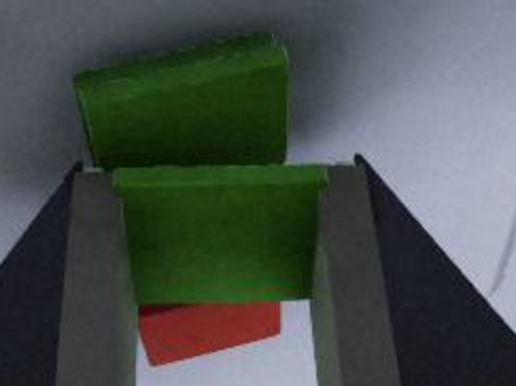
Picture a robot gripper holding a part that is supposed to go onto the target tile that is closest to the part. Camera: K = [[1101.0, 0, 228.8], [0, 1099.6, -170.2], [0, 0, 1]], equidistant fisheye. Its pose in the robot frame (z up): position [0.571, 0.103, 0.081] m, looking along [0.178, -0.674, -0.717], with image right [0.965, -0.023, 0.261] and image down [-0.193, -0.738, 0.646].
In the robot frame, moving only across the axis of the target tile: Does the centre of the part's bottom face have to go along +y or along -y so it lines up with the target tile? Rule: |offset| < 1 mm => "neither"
+y
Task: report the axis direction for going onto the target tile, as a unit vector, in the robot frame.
[0.00, 0.00, -1.00]
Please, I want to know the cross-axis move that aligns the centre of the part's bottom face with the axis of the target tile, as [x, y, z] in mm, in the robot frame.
[-0.4, 5.7, 0.0]
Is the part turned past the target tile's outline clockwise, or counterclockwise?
clockwise
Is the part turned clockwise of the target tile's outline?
Yes.
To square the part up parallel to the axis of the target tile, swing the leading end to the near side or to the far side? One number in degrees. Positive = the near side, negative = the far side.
13
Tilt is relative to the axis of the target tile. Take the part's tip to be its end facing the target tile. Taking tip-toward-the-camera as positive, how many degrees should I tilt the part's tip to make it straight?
13 degrees
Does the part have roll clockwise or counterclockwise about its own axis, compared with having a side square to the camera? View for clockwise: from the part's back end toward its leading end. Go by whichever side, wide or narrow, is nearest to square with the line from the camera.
clockwise
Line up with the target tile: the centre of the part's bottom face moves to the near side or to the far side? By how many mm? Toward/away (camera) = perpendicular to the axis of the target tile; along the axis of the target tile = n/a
6 mm to the near side
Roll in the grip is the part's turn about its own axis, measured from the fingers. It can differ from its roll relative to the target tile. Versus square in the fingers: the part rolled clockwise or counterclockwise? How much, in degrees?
1 degree clockwise
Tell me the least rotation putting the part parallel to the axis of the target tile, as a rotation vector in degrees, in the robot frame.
[11, 12, 0]
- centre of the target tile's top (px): (193, 139)
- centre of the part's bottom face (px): (219, 229)
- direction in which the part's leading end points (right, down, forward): [-0.04, -0.52, 0.86]
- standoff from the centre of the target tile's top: 11 mm
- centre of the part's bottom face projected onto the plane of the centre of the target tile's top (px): (198, 161)
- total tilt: 17 degrees
